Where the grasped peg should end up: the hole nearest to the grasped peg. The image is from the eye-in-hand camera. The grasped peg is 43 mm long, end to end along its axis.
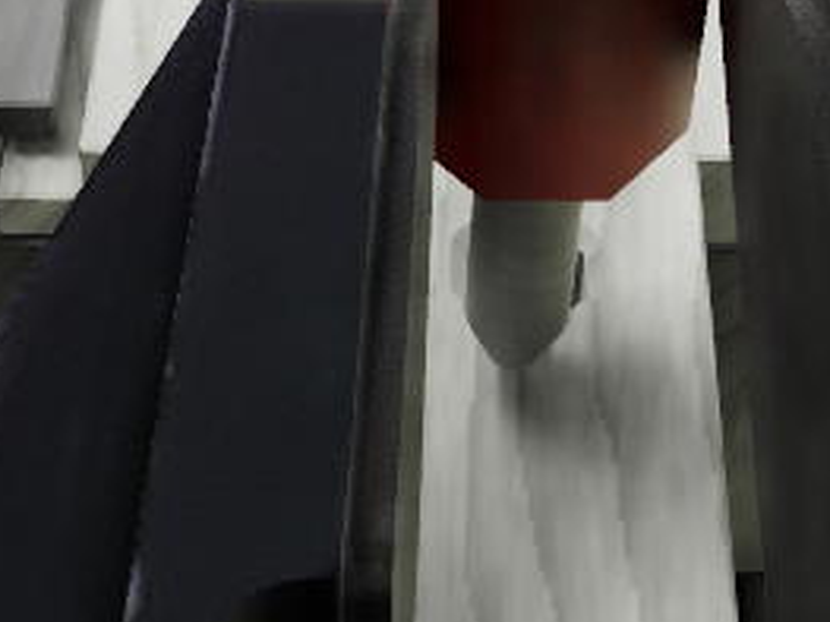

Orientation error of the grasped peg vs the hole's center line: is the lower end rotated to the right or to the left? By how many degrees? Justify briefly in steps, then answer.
Lower end at (512, 349)
20 mm back along its center line: (535, 122)
If it were straight, that would be at (528, 127)
The difference has a component of 6.8 px to the right
At about 19.02 px/mm, that's 6.8 / 19.02 = 0.4 mm
Its top leans asin(0.4 / 20) = 1° that way, so its lower end points to the left
So: 1° left
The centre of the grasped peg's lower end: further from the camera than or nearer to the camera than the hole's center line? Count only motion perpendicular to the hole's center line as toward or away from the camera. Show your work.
Lower end at (512, 349), hole at (526, 264)
Gap along the axis ≈ 2.3 mm
Pushed straight in, it lands at (511, 372)
Its miss has a component of 108.4 px nearer to the camera
Scale that way ≈ 14.8 px/mm
Offset = 108.4 / 14.8 = 7.3 mm
So: Nearer
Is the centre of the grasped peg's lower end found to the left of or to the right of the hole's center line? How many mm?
0.4 mm left
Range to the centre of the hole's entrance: 15.3 cm
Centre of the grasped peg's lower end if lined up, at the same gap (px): (528, 241)
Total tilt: 1°
